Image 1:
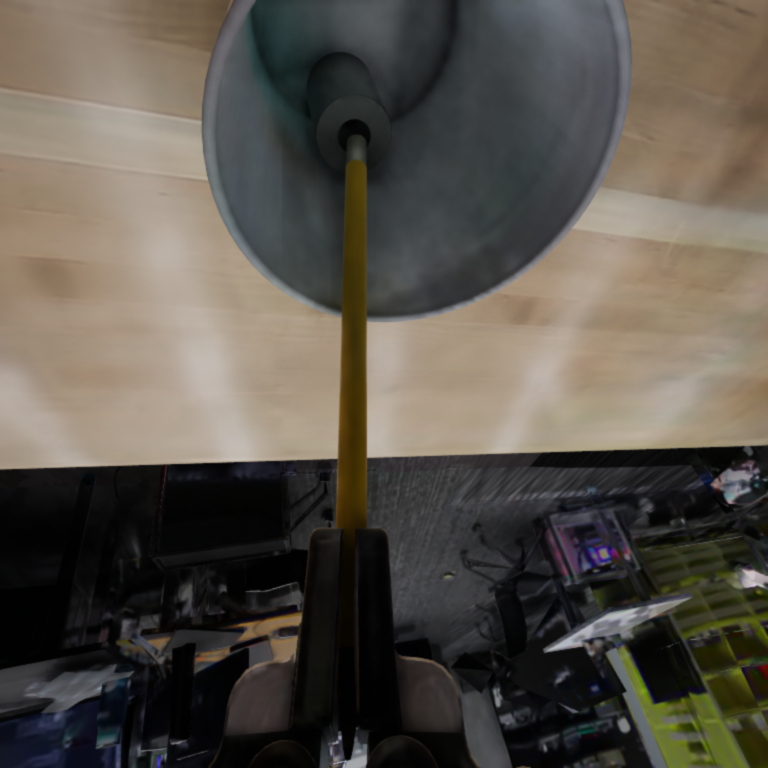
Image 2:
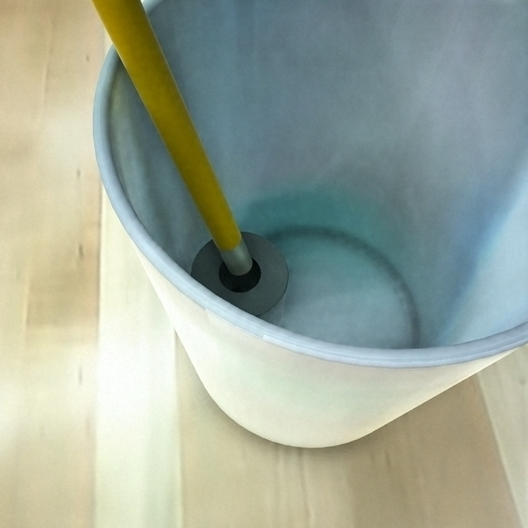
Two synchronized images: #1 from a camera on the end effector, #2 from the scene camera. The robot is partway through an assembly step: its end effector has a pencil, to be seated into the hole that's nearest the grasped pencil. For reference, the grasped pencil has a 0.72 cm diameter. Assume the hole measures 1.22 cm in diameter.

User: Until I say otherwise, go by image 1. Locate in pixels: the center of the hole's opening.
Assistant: (354,136)

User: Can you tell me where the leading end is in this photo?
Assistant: (356,140)

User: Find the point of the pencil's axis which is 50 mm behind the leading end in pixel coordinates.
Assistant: (355,246)

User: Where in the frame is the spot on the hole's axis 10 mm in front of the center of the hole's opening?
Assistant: (358,149)

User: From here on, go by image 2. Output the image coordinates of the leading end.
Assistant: (241,268)

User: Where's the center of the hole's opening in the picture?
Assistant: (239,273)

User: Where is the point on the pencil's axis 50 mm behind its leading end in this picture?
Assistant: (184,146)

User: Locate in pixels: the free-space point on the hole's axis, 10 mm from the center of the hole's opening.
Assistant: (239,256)

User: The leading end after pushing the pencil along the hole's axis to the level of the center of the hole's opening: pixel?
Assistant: (241,273)

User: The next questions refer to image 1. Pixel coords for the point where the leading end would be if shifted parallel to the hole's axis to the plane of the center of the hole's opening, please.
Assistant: (355,135)

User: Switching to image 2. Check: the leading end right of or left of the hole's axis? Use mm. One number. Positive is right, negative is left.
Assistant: +1

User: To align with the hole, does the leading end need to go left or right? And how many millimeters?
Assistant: left, 1 mm

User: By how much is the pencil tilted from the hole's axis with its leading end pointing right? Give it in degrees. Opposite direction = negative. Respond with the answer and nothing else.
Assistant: +14

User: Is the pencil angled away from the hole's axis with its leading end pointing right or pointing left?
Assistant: right

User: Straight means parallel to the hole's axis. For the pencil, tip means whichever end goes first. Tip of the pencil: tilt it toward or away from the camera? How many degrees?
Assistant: Away, 5°

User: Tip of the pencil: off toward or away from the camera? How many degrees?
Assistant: Toward, 5°

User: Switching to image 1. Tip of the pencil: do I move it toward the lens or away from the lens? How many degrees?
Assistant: Away from the lens, 9°
